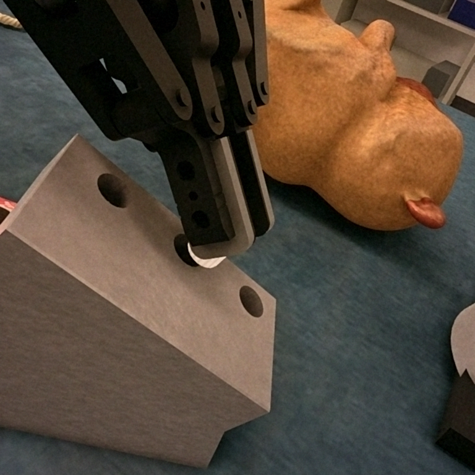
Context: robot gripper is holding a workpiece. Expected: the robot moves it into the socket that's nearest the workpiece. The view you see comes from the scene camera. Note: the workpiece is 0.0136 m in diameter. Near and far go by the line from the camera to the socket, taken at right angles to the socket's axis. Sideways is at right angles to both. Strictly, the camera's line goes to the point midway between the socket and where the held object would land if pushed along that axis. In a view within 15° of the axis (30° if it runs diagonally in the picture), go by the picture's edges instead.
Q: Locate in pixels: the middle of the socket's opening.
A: (188, 250)

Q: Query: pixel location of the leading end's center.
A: (200, 254)

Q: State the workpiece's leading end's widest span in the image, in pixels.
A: 37

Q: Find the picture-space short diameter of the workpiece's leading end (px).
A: 20

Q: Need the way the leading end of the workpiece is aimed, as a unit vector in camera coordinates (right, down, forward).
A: [-0.64, 0.59, 0.49]

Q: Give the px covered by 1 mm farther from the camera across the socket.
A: 1.5

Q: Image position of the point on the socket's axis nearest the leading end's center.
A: (198, 242)

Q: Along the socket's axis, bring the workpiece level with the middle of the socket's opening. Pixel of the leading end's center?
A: (190, 261)

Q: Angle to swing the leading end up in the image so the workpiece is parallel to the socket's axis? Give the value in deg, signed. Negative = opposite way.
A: 6.9

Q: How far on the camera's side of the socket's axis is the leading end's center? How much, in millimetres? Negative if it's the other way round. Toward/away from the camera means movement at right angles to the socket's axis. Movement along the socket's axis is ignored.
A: 3.3

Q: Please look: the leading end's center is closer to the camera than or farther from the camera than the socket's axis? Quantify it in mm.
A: 3.3 mm closer

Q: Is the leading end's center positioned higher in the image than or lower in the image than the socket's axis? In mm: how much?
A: 4.1 mm lower

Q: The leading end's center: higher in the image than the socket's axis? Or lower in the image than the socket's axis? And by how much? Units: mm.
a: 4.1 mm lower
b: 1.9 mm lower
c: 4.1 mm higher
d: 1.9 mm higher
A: a
